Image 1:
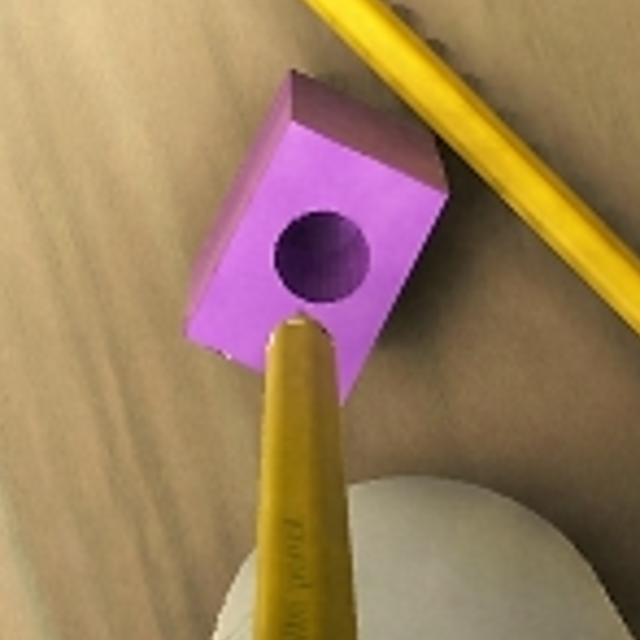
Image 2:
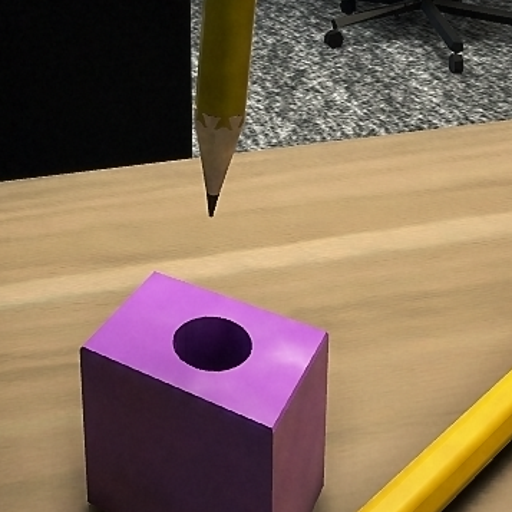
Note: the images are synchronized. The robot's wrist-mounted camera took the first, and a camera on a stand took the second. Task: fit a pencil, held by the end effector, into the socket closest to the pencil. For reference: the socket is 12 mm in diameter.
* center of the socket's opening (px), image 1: [322, 257]
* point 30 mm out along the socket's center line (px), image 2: [211, 161]
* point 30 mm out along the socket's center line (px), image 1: [327, 342]
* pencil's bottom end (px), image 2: [210, 216]

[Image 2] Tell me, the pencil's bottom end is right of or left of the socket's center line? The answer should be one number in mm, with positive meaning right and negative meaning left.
0
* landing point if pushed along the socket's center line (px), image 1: [299, 258]
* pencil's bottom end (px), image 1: [301, 311]

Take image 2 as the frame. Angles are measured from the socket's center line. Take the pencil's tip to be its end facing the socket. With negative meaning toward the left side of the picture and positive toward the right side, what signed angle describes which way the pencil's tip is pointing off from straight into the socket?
-5°

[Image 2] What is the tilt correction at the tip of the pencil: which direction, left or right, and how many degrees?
Right, 5°

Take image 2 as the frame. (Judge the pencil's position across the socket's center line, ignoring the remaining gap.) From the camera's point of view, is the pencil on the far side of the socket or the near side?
The far side
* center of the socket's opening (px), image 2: [212, 342]
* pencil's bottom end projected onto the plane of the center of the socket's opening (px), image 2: [211, 330]
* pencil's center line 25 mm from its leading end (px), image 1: [301, 375]

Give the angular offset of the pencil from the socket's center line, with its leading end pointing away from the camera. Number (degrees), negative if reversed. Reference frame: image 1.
5
